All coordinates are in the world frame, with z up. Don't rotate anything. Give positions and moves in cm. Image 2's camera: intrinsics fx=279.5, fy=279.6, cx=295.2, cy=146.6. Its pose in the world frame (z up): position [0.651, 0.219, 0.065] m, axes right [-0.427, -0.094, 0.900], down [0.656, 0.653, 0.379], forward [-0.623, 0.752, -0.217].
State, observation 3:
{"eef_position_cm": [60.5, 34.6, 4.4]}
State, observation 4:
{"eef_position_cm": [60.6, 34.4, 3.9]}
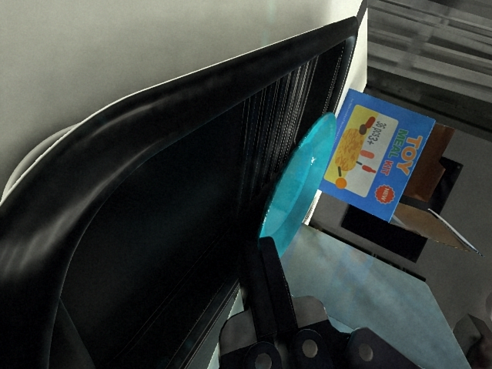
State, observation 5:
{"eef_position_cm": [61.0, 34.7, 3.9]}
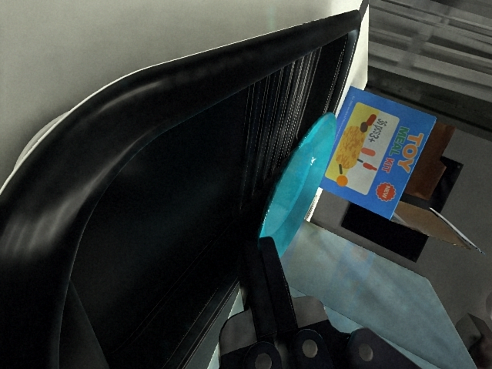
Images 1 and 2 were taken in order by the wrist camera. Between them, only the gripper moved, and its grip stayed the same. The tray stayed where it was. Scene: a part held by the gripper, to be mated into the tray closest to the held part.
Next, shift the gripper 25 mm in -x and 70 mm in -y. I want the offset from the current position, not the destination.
[-2.5, -7.0, 0.0]
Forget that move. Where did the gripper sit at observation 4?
[60.6, 34.4, 3.9]
